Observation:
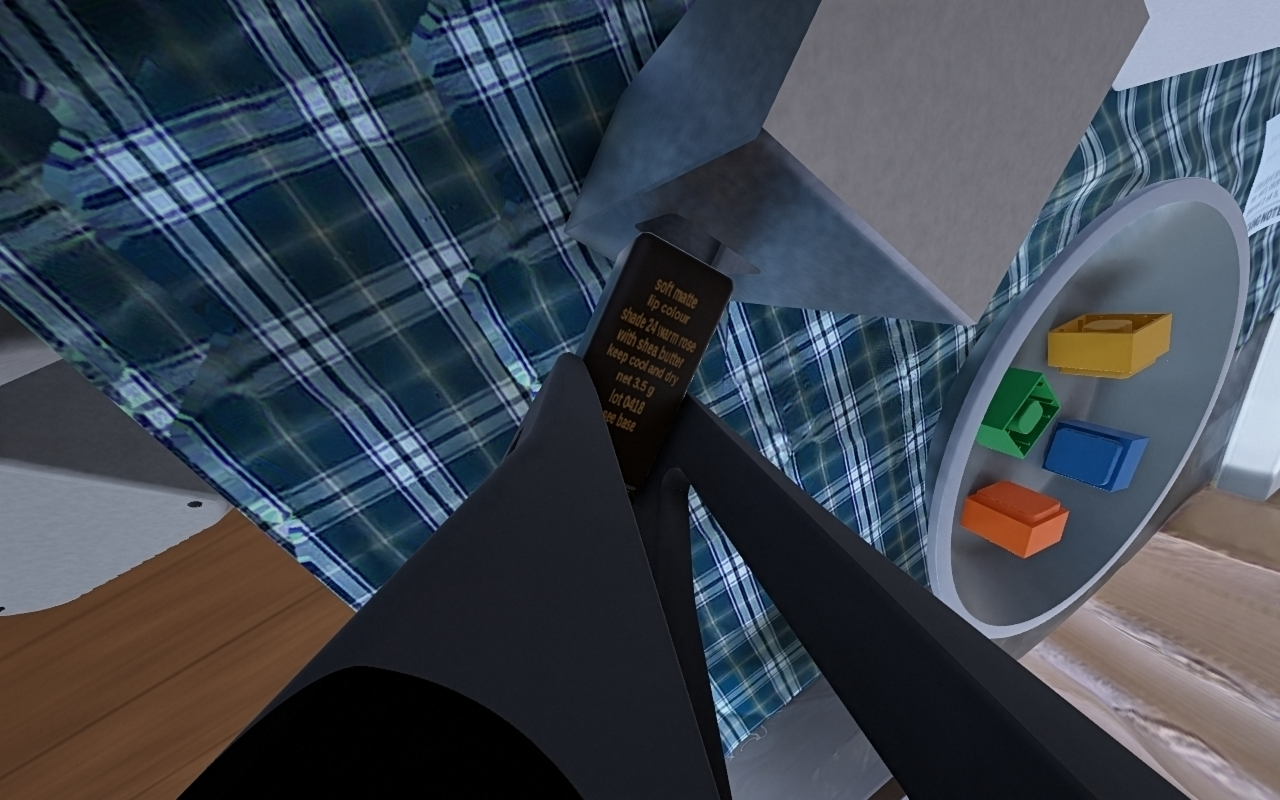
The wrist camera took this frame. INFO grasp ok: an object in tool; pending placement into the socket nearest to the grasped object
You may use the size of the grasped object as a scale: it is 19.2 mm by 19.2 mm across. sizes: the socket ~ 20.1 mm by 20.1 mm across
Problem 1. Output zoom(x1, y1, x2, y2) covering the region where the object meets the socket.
zoom(470, 140, 820, 490)
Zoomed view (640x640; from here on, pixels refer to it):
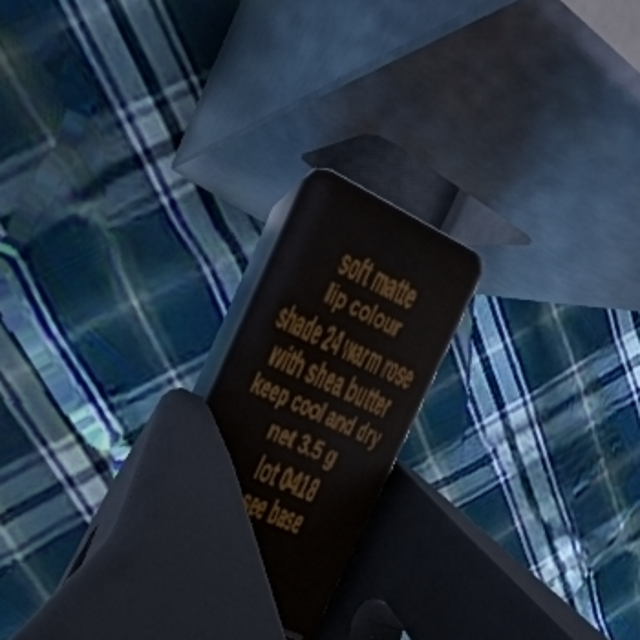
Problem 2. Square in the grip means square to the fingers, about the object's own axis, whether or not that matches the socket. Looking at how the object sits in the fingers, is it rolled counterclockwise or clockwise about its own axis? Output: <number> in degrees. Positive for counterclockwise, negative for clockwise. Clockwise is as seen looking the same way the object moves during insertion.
+7
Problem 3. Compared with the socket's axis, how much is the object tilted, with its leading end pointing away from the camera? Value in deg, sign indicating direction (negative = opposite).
+1
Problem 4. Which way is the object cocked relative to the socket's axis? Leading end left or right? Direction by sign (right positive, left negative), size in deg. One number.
-1
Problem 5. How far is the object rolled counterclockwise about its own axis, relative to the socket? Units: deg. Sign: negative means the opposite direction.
+10
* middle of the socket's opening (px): (411, 198)
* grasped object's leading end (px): (378, 222)
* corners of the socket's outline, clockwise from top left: (294, 156), (376, 130), (542, 245), (435, 245)
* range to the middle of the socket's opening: 8.0 cm
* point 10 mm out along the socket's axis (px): (368, 289)
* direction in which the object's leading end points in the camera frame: [0.42, -0.91, -0.09]
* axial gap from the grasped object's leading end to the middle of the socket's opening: 3.6 mm
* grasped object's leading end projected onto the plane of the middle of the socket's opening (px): (394, 188)
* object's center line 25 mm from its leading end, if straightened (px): (275, 445)
